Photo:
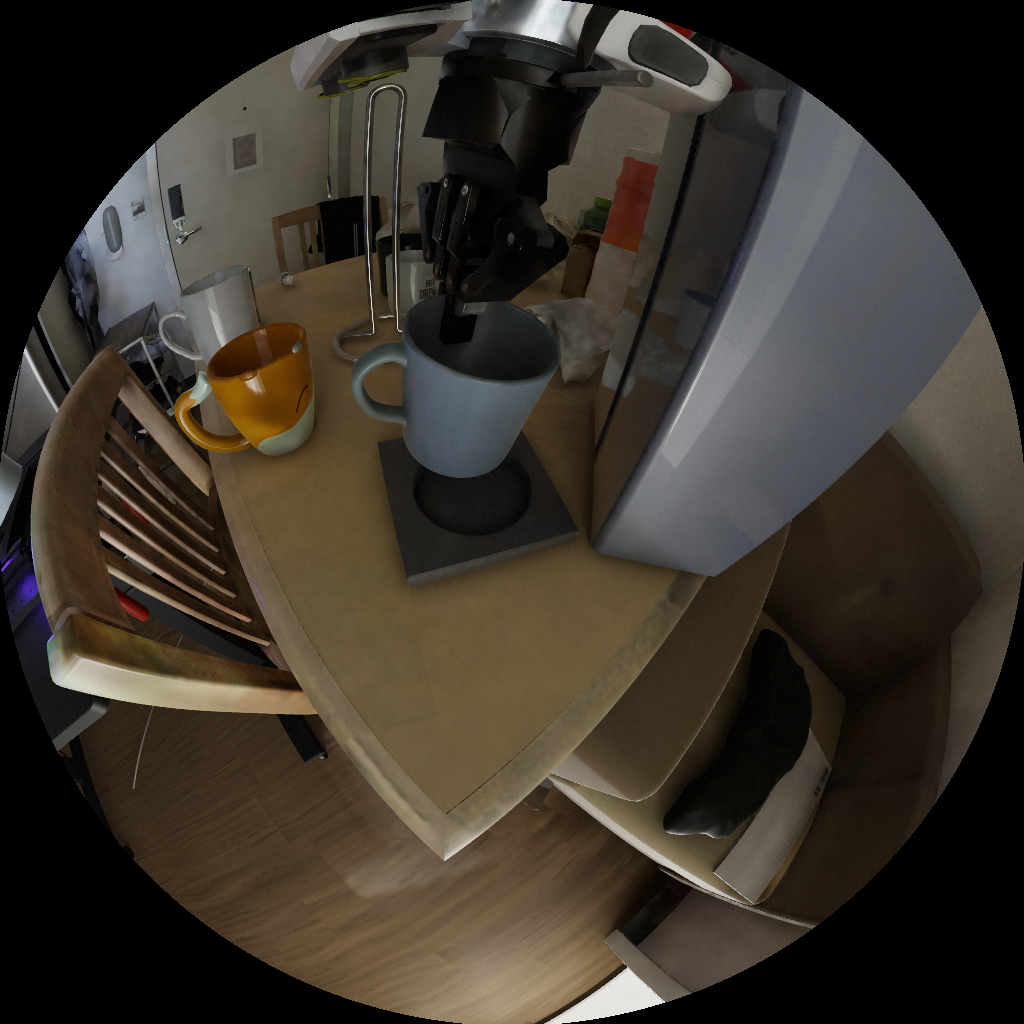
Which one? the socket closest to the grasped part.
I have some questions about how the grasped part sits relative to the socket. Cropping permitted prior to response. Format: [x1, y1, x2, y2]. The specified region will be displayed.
[230, 250, 560, 580]
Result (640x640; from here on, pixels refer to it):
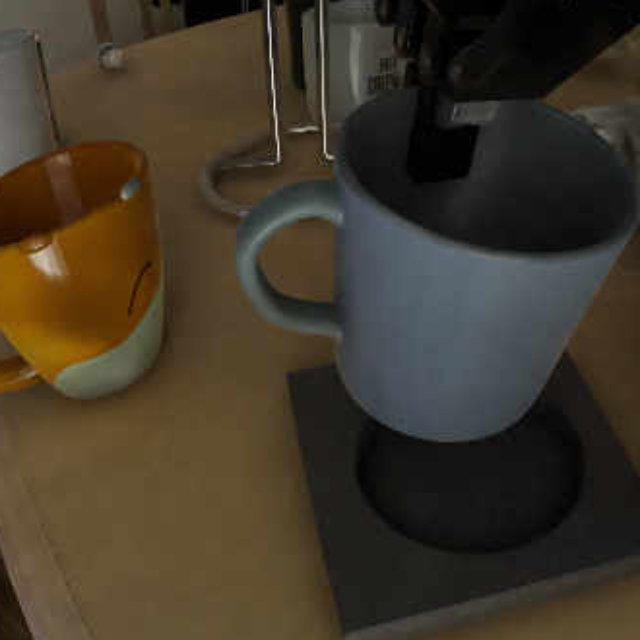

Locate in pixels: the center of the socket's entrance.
[470, 453]

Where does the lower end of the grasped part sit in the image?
[440, 355]

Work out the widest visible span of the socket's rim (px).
232 px

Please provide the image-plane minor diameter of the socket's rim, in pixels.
180 px

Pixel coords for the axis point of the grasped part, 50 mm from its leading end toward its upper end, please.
[466, 254]

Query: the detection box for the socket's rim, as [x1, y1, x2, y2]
[354, 372, 584, 554]

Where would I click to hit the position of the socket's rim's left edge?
[354, 448]

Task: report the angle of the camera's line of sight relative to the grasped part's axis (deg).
42°

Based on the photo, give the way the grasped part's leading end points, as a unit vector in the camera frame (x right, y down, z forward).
[-0.28, 0.47, 0.84]

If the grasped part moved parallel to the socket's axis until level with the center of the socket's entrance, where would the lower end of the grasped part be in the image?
[438, 394]

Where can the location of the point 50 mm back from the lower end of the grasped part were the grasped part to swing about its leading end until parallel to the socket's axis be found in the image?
[445, 242]

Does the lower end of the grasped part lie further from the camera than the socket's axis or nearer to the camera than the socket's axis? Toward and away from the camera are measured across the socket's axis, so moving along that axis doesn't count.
Further

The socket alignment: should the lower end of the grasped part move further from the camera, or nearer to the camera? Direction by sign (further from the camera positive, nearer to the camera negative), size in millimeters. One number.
-30

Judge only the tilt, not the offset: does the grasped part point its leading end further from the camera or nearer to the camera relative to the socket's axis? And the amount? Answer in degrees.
Further, 6°

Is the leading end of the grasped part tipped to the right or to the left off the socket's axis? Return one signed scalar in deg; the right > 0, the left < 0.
-8

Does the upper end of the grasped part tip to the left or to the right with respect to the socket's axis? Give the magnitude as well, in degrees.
Right, 8°

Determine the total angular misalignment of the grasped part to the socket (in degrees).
10°
